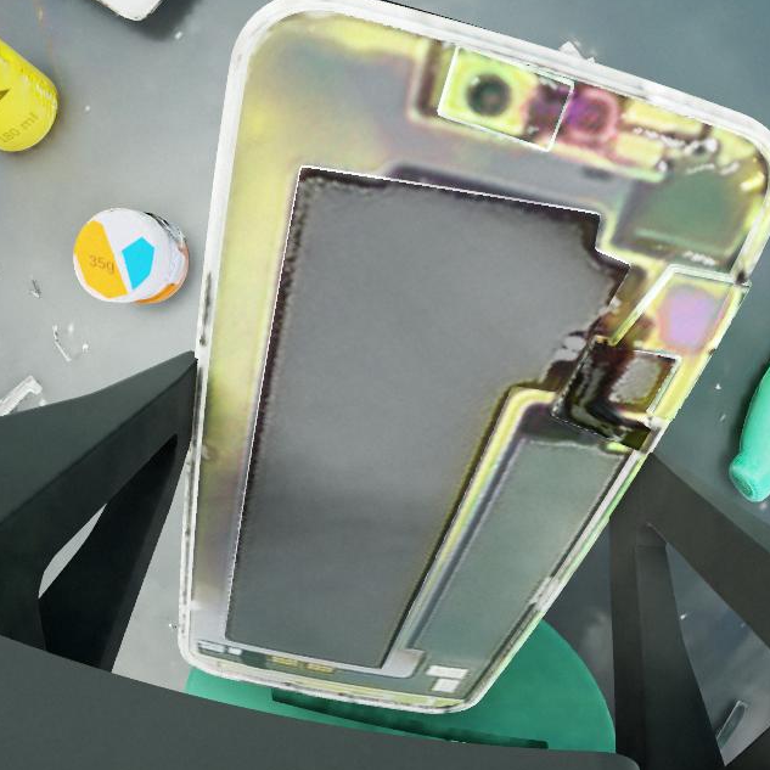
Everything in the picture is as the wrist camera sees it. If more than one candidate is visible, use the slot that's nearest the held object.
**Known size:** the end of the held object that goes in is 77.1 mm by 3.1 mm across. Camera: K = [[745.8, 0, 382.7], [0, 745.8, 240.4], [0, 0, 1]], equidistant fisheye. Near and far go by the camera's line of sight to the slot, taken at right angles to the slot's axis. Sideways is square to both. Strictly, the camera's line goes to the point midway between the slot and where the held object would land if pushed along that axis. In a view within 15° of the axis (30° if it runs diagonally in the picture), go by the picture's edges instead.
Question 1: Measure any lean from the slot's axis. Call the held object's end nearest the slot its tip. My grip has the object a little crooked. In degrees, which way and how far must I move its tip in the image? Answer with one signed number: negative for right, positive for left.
-2°

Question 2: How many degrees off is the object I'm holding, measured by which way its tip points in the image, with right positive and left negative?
-2°

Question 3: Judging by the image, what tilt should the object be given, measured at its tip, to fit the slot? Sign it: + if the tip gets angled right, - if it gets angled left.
2°

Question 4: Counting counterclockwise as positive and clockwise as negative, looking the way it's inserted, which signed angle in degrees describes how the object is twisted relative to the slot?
5°

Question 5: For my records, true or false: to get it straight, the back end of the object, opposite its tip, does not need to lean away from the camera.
False

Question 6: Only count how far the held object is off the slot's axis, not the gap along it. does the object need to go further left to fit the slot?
no

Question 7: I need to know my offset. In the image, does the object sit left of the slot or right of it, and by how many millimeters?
Left of it, 25.3 mm
